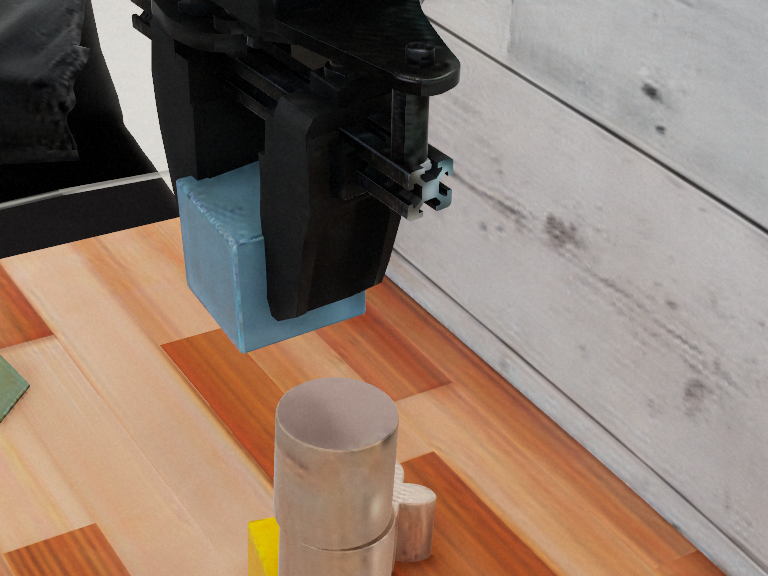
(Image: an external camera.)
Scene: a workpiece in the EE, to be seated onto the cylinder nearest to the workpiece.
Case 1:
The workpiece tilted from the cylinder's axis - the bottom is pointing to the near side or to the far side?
Far side

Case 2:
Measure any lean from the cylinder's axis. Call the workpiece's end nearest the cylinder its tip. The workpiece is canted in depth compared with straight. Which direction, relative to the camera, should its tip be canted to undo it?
Toward the camera

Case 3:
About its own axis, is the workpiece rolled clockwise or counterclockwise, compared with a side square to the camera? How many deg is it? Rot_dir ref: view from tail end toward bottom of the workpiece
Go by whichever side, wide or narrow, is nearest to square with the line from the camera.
Counterclockwise, 24.0°

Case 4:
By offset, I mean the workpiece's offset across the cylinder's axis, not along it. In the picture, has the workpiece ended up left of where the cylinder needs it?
Yes

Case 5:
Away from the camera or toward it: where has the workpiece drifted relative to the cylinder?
Toward it

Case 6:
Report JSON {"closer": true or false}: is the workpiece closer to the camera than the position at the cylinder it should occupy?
{"closer": true}

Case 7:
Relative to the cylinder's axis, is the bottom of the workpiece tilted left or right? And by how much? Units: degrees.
Right, 3.5°

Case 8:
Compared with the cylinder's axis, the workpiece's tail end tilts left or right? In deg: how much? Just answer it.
Left, 3.5°

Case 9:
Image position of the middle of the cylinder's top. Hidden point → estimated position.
(337,412)

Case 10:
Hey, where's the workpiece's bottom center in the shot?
(275,300)

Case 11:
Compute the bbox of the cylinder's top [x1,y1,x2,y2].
[275, 375, 398, 450]

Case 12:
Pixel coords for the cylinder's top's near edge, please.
(337,451)

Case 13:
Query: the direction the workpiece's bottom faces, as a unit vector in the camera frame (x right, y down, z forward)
[0.00, 0.81, 0.58]

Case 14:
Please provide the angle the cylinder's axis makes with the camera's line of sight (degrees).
53.1°

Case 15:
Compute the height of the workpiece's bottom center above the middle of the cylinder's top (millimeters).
33.2 mm

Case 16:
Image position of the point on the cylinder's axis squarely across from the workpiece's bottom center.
(343,293)

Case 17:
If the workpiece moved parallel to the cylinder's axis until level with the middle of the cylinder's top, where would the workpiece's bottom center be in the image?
(272,420)

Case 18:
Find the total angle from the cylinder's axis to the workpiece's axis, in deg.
4.9°
